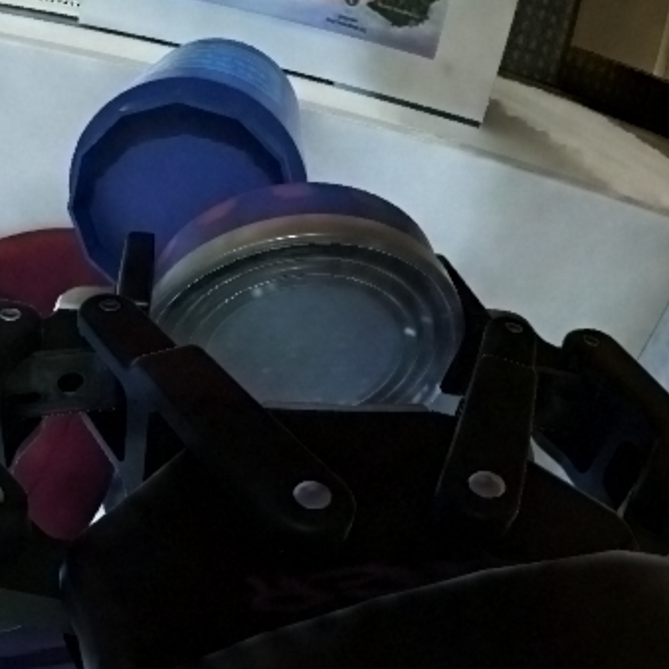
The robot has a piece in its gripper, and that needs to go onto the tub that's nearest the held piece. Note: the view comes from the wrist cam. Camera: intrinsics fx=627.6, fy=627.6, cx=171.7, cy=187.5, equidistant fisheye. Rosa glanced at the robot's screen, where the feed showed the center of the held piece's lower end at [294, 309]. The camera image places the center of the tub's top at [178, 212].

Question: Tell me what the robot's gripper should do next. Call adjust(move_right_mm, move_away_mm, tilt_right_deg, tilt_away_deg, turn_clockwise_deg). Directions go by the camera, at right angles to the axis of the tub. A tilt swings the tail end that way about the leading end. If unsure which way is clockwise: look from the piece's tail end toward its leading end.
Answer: adjust(-34.3, -8.0, -8, -11, 0)
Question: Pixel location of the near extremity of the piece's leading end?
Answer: [330, 183]
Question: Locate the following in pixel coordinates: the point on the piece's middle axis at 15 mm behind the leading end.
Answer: [301, 354]
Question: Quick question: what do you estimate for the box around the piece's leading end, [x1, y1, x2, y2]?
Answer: [145, 182, 438, 401]
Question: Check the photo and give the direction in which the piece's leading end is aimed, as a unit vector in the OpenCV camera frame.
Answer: [0.05, -0.53, 0.85]
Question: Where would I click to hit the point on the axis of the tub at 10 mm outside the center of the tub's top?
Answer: [172, 227]
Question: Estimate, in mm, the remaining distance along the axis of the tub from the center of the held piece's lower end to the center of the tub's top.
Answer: 28.4 mm
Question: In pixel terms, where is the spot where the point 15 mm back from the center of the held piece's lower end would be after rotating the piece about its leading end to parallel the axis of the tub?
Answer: [295, 344]
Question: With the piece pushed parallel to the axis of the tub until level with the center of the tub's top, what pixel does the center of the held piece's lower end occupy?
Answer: [293, 257]
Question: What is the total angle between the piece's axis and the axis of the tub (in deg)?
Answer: 13 deg
